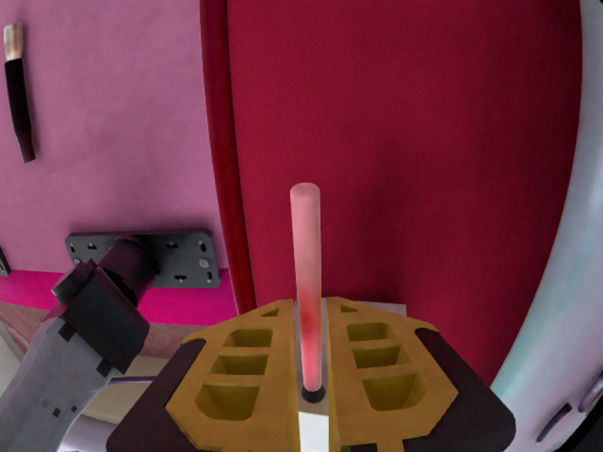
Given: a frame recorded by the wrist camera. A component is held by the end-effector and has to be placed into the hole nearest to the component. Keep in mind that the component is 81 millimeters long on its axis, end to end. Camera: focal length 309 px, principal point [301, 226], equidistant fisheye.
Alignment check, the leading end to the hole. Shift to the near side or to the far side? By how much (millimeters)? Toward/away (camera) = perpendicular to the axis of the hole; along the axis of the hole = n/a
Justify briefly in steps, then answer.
Leading end at [312, 384], hole at [313, 392]
Gap along the axis ≈ 2.4 mm
Pushed straight in, it lands at [312, 387]
Its miss has a component of 4.8 px to the far side
Scale that way ≈ 2.02 px/mm
Offset = 4.8 / 2.02 = 2.4 mm
=> 2.4 mm to the near side
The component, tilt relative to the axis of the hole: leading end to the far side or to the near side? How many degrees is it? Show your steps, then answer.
Leading end at [312, 384]
50 mm back along its center line: [308, 290]
If it were straight, that would be at [309, 287]
The difference has a component of 2.5 px to the near side
At about 2.15 px/mm, that's 2.5 / 2.15 = 1.2 mm
Its tail end leans asin(1.2 / 50) = 1° that way, so its leading end points to the far side
=> 1° to the far side
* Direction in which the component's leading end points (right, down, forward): [0.05, 0.88, 0.47]
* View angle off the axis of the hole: 32°
